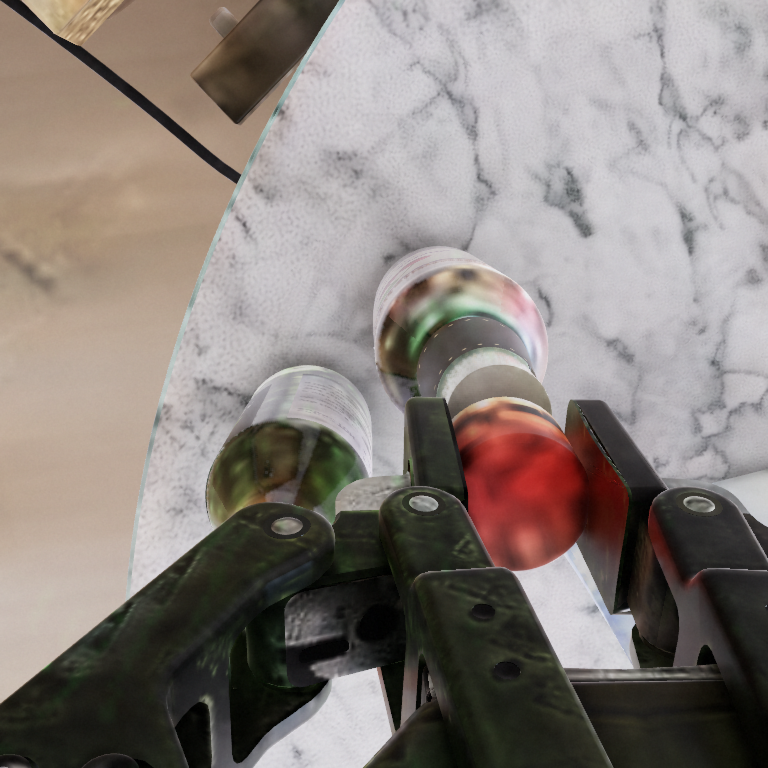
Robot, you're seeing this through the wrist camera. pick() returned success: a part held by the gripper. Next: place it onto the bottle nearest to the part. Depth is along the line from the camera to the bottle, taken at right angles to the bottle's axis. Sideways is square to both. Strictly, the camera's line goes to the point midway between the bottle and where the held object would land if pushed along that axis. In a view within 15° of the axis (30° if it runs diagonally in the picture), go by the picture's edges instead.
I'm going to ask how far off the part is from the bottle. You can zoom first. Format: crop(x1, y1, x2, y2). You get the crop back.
crop(350, 270, 640, 560)
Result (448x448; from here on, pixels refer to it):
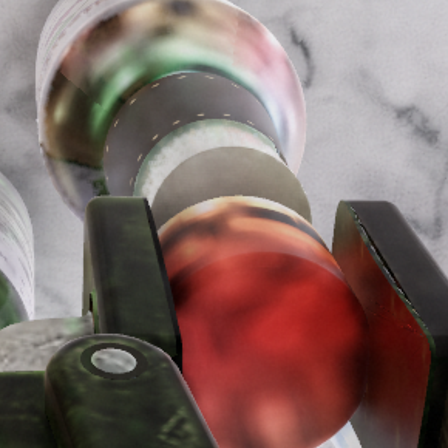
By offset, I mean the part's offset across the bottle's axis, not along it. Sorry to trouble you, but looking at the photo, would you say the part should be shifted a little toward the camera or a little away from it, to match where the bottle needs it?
toward
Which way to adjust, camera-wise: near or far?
Near.
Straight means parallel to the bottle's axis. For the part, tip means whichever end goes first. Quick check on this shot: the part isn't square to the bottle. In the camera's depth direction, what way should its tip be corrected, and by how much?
Away from the camera, 4°
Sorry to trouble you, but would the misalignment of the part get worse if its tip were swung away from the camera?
No
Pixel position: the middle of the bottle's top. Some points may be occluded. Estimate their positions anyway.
(230, 227)
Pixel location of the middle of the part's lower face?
(233, 294)
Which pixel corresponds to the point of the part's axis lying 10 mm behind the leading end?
(247, 325)
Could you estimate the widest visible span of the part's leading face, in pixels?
209
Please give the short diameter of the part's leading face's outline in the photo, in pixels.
191
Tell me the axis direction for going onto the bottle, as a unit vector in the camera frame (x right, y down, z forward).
[-0.01, -0.20, 0.98]
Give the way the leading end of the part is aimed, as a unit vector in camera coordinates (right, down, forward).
[-0.04, -0.27, 0.96]
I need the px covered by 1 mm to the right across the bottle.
7.8
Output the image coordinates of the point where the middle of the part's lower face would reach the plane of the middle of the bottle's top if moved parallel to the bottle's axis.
(219, 265)
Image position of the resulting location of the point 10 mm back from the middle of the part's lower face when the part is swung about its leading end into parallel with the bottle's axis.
(245, 319)
